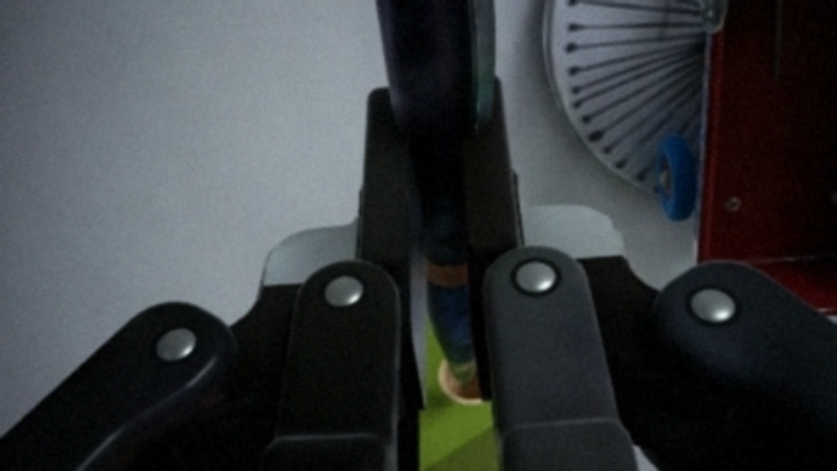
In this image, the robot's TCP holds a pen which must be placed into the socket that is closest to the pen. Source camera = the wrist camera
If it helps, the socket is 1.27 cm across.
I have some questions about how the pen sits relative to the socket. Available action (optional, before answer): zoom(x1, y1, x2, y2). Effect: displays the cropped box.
zoom(350, 250, 570, 470)
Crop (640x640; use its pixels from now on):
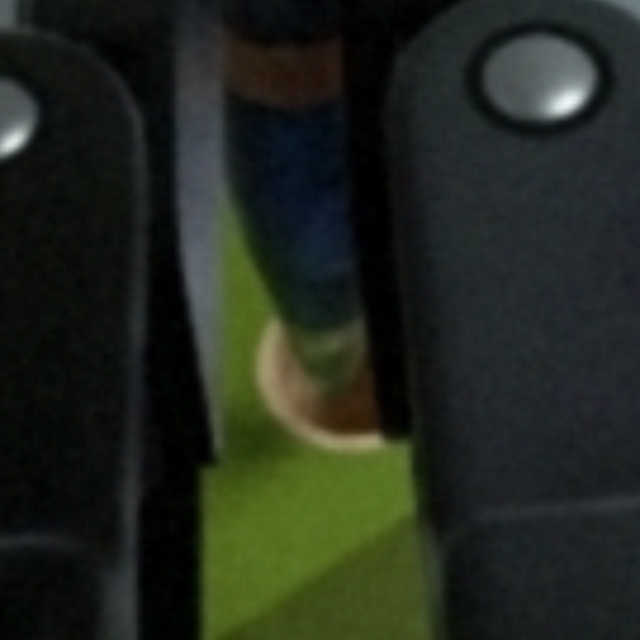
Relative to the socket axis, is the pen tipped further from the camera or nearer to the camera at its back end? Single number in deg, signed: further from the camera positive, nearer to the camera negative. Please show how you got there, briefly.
Leading end at (332, 385)
30 mm back along its center line: (309, 167)
If it were straight, that would be at (307, 161)
The difference has a component of 6.4 px nearer to the camera
At about 12.92 px/mm, that's 6.4 / 12.92 = 0.5 mm
Its back end leans asin(0.5 / 30) = 1° that way, so its leading end points further from the camera
Answer: -1
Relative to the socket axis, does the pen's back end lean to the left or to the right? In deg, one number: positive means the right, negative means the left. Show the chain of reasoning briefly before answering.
Leading end at (332, 385)
30 mm back along its center line: (309, 167)
If it were straight, that would be at (307, 161)
The difference has a component of 1.7 px to the right
At about 15.35 px/mm, that's 1.7 / 15.35 = 0.1 mm
Its back end leans asin(0.1 / 30) = 0° that way
Answer: 0
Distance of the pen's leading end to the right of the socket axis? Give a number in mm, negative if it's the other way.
-1.9
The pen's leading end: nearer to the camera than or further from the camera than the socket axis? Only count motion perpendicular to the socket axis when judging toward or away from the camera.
Nearer
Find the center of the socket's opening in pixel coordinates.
(354, 361)
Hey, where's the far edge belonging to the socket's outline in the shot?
(346, 290)
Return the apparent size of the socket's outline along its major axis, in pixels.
162
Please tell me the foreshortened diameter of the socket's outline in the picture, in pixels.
144
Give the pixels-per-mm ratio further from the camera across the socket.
11.4
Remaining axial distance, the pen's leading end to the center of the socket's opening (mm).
7.6 mm
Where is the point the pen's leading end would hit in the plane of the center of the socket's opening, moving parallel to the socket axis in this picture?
(337, 433)
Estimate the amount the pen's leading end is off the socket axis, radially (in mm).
6.3
